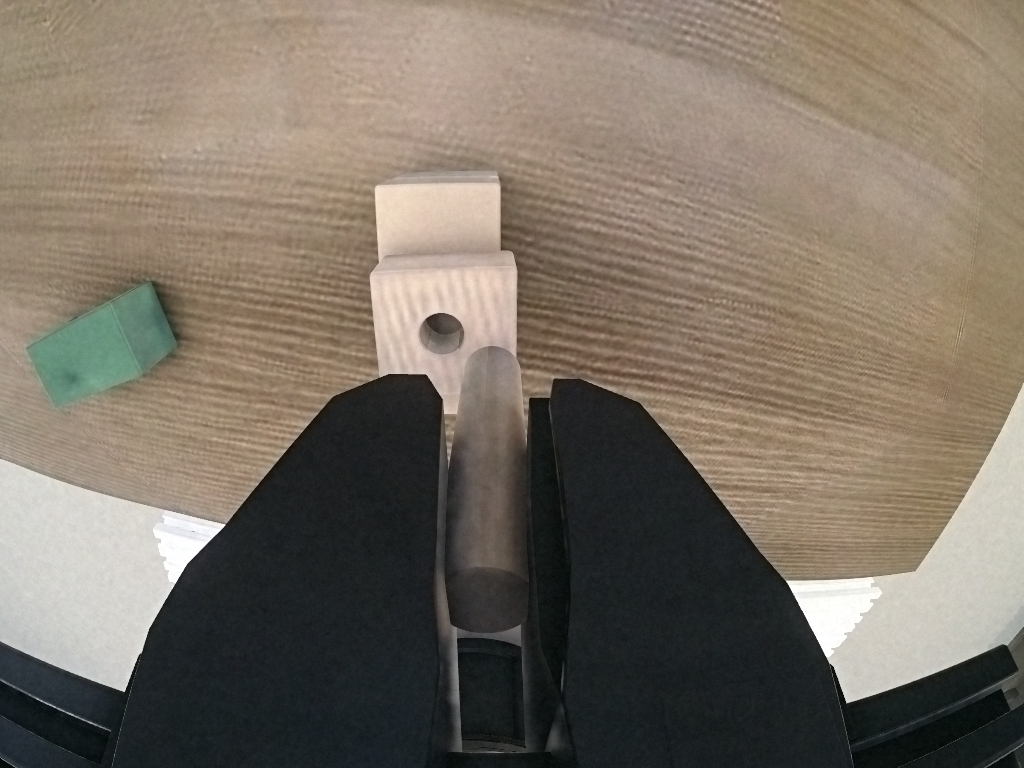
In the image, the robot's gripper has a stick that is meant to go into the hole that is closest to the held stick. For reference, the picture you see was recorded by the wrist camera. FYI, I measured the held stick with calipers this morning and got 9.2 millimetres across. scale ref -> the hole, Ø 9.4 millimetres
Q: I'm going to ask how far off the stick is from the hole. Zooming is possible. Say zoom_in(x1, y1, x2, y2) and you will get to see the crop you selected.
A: zoom_in(400, 280, 660, 540)
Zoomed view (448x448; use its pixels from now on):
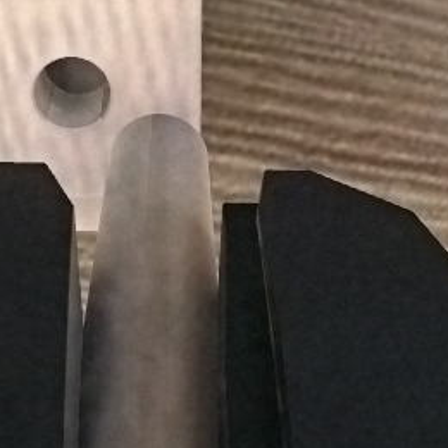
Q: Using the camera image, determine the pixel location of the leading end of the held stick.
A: [158, 157]
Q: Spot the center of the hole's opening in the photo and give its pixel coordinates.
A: [71, 95]
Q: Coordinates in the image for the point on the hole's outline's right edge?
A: [110, 99]
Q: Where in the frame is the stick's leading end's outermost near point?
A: [164, 112]
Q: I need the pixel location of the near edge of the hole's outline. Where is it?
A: [74, 58]
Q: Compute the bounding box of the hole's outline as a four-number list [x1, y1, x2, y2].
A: [32, 58, 110, 131]
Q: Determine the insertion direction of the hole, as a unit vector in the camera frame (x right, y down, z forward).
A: [-0.04, -0.45, 0.89]
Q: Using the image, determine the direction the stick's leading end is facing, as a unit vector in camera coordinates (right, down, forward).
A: [-0.02, -0.44, 0.90]
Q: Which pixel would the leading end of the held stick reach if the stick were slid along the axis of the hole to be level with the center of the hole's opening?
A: [156, 65]
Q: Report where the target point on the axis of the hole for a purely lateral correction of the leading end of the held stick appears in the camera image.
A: [50, 194]
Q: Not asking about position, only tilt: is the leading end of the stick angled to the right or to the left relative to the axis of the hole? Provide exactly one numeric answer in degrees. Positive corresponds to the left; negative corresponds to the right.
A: -2
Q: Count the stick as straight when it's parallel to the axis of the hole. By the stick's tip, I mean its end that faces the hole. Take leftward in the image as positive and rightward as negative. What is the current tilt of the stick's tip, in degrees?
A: -2°
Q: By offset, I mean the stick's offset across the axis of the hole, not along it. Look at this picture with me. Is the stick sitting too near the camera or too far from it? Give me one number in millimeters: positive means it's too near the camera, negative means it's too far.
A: +5 mm
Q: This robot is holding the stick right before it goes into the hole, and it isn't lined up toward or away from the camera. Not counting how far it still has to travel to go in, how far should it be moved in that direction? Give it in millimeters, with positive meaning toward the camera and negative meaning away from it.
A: -5 mm
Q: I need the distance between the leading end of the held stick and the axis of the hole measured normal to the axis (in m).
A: 0.011
